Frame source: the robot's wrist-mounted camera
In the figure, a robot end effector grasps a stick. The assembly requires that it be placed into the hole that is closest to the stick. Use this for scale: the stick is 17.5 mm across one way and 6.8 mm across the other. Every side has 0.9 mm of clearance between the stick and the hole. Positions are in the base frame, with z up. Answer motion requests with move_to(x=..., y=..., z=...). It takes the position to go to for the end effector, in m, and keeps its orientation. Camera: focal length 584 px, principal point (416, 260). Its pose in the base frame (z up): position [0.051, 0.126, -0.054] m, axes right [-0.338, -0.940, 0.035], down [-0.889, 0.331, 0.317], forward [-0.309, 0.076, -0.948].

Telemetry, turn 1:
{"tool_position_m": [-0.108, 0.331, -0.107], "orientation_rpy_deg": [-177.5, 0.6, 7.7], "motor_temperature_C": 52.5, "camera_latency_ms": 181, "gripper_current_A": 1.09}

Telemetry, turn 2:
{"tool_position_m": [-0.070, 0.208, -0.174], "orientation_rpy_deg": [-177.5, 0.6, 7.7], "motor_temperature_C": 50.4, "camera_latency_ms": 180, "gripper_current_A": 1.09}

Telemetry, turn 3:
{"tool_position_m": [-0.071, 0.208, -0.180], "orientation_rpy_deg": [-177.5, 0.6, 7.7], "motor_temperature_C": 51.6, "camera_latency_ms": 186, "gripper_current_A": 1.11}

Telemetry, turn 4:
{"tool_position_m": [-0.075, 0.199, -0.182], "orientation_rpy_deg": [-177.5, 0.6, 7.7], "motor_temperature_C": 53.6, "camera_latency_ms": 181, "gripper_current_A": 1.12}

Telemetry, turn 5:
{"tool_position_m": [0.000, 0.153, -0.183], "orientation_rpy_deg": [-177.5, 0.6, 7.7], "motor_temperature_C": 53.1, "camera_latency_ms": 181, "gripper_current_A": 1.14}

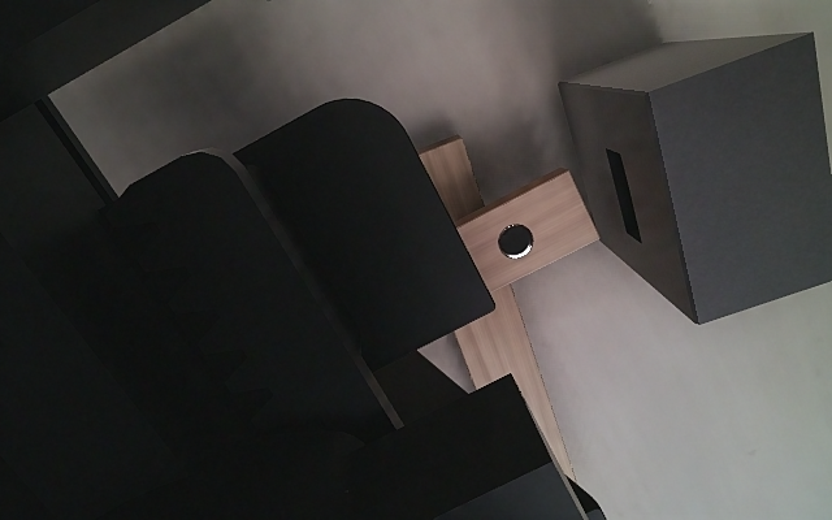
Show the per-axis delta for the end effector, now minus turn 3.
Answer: [0.071, -0.055, -0.003]

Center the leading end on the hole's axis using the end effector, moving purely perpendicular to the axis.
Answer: move_to(x=0.002, y=0.153, z=-0.170)

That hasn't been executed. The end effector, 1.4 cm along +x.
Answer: move_to(x=0.014, y=0.153, z=-0.183)
